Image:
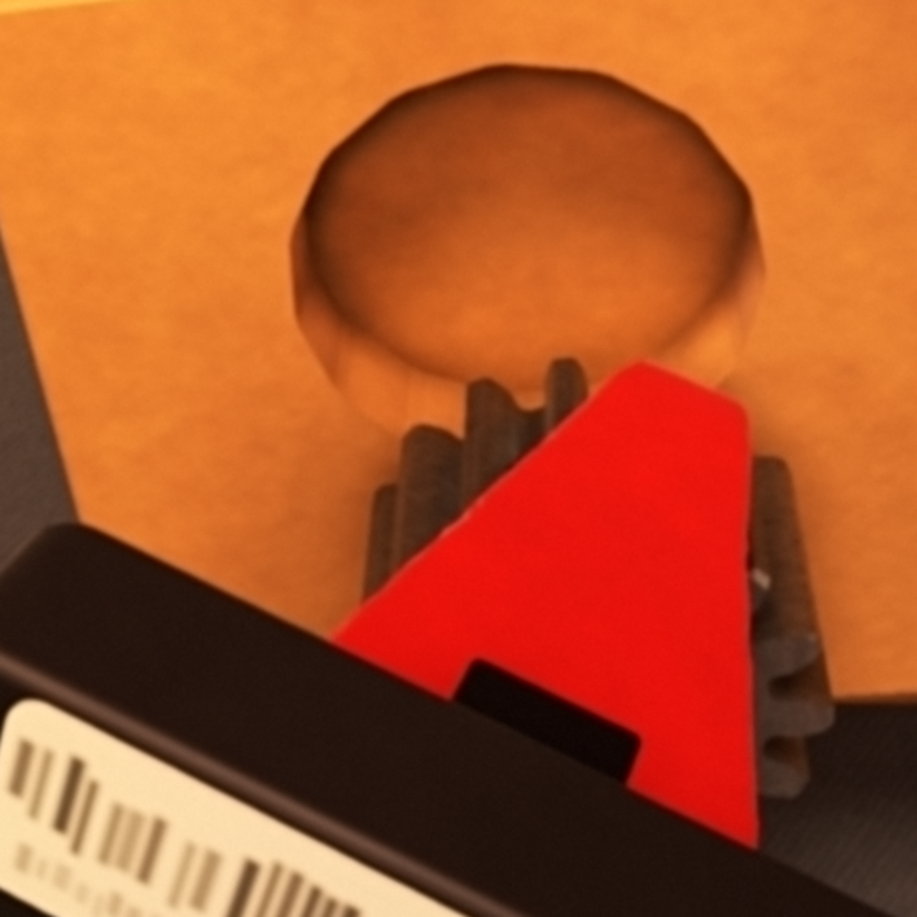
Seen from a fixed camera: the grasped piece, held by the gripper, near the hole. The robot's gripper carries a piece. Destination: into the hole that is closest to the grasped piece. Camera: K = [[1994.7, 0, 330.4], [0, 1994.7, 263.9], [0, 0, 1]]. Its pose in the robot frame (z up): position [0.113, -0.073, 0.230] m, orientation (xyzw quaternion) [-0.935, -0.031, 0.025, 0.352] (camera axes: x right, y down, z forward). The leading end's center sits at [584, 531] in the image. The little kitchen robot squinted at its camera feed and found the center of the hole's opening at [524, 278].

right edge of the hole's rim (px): [766, 271]
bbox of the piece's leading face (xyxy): [372, 353, 800, 689]
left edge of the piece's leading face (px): [371, 533]
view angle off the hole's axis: 31 degrees
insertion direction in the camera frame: [0.08, -0.51, 0.86]
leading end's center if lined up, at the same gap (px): [524, 290]
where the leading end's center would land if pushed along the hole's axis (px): [583, 518]
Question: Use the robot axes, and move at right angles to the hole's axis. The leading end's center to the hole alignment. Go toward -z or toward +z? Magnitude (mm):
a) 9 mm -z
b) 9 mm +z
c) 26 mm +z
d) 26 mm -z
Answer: c
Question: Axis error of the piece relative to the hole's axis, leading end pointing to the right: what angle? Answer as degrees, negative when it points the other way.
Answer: 1
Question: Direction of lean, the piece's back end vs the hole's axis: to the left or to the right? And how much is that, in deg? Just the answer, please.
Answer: left, 1 degree
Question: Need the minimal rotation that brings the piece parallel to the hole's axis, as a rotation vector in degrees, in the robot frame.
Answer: [0, 0, 1]
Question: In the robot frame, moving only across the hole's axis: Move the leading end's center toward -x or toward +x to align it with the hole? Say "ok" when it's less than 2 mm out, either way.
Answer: -x
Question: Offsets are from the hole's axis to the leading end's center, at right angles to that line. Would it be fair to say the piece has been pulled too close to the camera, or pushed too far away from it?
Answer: pushed
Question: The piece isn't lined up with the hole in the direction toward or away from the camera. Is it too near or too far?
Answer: Too far
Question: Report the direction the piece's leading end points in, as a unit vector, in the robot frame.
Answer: [0.01, 0.95, -0.31]
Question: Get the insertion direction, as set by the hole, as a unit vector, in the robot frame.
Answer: [0.00, 0.95, -0.31]
